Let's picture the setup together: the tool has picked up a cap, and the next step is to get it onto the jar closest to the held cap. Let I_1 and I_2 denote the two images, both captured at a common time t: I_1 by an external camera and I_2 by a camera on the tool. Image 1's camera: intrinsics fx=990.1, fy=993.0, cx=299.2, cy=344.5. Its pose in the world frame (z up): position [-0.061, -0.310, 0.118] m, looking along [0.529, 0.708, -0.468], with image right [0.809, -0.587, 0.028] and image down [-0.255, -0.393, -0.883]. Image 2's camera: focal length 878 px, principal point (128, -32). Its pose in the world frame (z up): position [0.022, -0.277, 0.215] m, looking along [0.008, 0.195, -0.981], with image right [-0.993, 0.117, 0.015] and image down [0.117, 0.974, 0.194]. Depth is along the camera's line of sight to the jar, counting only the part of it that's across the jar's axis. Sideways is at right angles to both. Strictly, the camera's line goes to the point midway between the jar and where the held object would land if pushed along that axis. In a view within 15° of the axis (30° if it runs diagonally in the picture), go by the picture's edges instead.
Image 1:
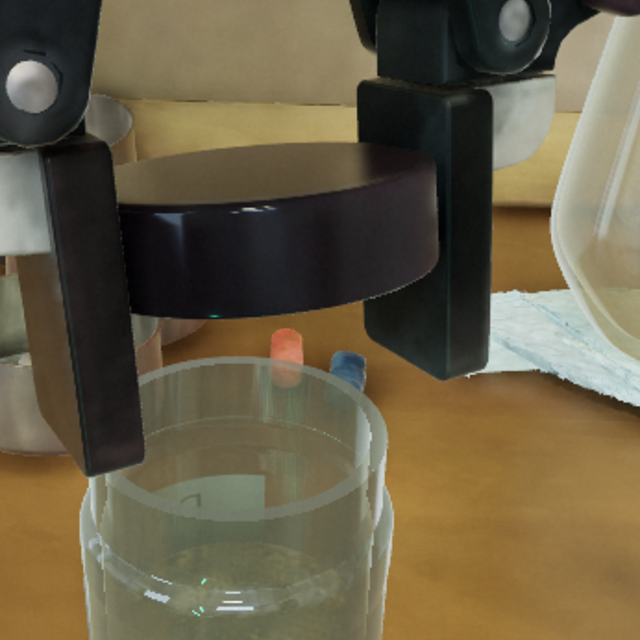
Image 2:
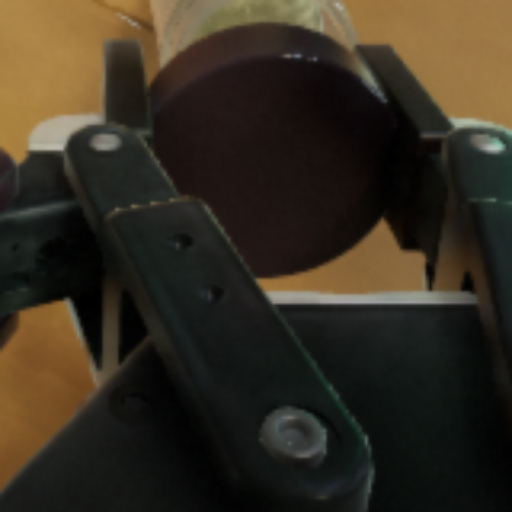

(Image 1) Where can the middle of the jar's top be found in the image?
(237, 427)

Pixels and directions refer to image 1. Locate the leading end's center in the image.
(260, 265)

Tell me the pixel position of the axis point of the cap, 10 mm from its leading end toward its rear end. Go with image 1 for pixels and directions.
(253, 185)

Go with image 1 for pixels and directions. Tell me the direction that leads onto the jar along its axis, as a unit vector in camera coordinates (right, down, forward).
[-0.03, 0.88, 0.47]

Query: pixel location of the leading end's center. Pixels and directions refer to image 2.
(258, 134)

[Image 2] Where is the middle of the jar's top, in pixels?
(268, 76)

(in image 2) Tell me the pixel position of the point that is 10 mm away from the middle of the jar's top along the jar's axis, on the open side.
(278, 93)

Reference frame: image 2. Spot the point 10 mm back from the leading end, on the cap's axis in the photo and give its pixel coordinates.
(268, 167)

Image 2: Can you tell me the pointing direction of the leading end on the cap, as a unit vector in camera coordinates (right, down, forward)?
[-0.03, -0.37, 0.93]

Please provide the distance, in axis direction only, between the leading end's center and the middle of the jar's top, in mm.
20.0

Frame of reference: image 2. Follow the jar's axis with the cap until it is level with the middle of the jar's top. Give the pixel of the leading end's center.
(242, 96)

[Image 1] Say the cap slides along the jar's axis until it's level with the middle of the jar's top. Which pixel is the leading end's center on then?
(259, 403)

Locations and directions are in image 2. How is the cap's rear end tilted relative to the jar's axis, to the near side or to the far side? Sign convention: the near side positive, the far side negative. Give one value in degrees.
-10

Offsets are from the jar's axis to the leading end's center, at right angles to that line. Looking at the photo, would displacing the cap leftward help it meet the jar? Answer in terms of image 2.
No

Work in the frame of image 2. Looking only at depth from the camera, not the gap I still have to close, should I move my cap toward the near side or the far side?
Toward the near side.

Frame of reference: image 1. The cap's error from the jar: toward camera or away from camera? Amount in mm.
Away from camera, 6.0 mm.

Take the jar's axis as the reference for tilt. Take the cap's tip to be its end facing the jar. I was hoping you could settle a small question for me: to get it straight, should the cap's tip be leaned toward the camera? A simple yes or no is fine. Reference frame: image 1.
No

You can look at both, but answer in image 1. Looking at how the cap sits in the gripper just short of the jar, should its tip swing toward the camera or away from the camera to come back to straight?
Its tip should swing 9° away from the camera.
